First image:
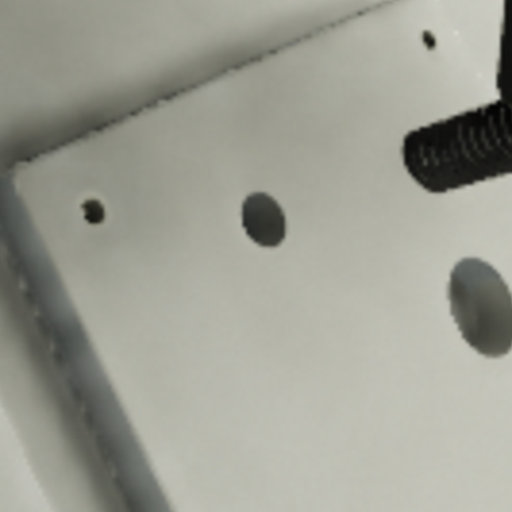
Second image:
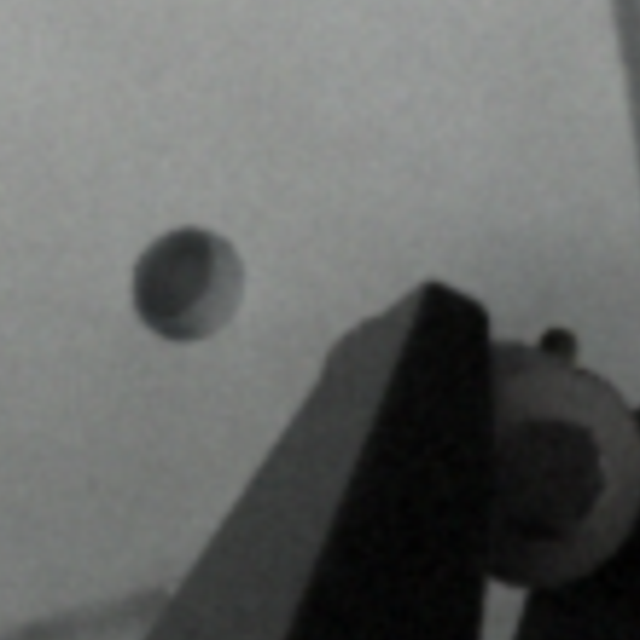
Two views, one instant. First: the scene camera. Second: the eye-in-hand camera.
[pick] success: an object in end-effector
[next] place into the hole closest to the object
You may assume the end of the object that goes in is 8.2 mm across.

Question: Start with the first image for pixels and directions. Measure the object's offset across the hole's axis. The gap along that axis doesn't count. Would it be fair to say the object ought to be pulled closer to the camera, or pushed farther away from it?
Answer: pushed
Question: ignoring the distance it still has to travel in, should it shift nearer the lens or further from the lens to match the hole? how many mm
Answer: further from the lens, 4.2 mm
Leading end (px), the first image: x=424, y=162
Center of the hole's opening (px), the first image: x=264, y=219
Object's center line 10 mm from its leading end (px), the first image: x=502, y=137
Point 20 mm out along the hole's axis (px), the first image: x=371, y=186
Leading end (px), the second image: x=378, y=375
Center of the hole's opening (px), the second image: x=190, y=285
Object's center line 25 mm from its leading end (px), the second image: x=527, y=467
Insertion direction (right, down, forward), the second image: [-0.31, -0.11, 0.95]
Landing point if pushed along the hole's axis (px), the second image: x=242, y=292
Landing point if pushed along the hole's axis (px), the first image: x=243, y=219
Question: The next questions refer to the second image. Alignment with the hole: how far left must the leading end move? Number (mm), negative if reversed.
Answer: 4.2
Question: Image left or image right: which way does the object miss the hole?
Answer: Image right
